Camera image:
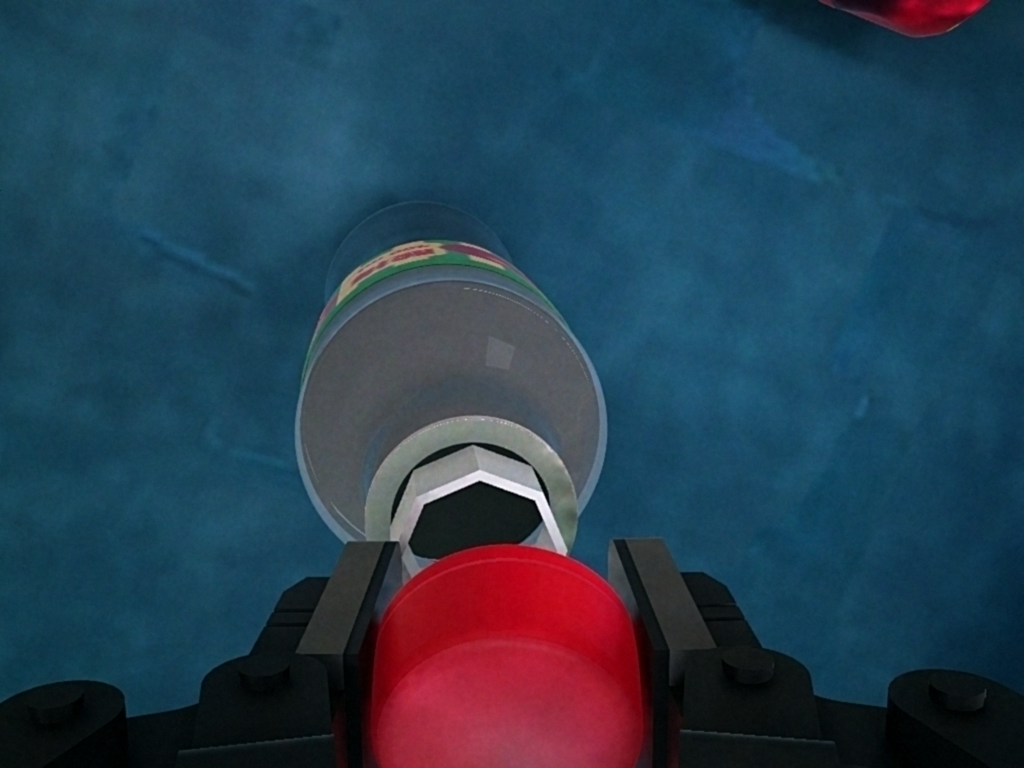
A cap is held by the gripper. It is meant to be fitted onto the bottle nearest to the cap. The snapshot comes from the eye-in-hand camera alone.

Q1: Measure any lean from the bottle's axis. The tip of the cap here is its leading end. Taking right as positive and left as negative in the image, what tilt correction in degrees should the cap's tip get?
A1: -8°
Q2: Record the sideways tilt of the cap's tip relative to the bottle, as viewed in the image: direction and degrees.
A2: Right, 8°
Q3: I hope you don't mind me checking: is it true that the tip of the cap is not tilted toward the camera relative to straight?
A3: No
